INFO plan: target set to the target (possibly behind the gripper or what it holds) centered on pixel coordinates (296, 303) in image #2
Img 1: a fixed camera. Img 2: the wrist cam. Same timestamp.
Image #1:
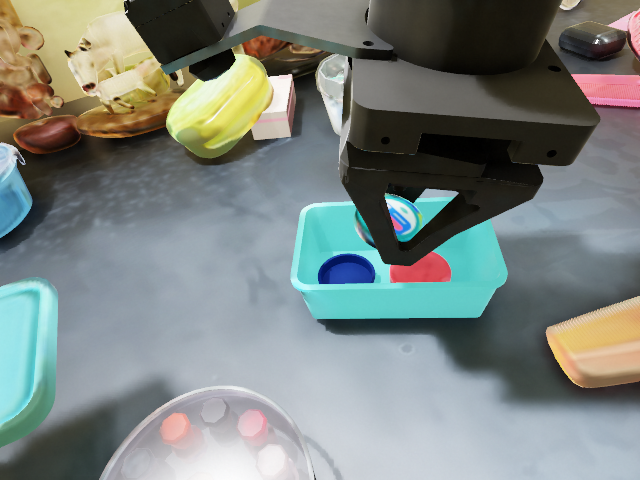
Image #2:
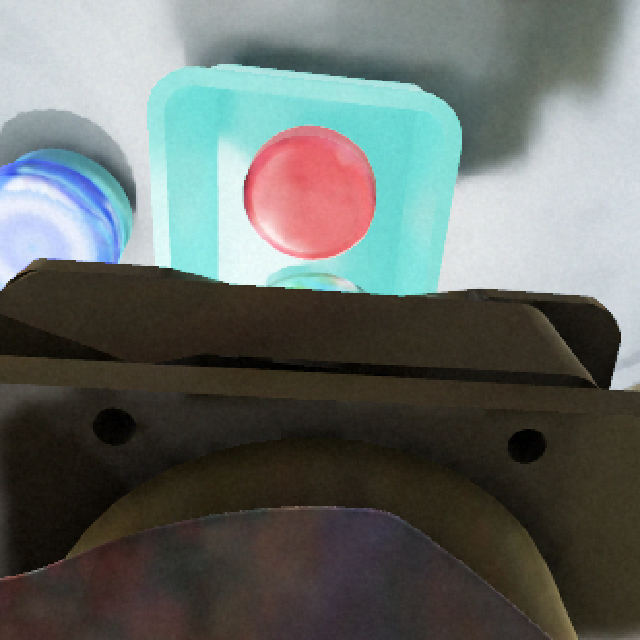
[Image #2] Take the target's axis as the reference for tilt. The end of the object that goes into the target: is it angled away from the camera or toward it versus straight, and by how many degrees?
Away from the camera, 16°
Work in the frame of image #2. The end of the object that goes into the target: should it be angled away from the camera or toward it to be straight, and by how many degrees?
Toward the camera, 16°
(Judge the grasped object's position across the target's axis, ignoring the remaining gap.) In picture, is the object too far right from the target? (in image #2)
Yes
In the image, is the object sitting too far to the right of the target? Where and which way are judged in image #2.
Yes
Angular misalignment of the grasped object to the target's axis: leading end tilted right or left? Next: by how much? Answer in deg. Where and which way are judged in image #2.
2 degrees left
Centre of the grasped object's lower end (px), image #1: (388, 225)
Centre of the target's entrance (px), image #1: (392, 239)
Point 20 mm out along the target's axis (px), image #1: (392, 212)
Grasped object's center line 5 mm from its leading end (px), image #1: (390, 218)
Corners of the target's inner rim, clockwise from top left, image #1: (306, 207), (477, 199), (503, 280), (295, 285)
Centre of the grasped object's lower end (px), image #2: (313, 349)
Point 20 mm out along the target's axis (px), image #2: (287, 347)
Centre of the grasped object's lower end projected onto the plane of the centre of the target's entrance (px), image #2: (318, 314)
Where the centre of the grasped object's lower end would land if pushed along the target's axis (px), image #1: (388, 247)
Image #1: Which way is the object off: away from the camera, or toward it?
toward
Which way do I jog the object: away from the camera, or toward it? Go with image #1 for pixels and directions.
away
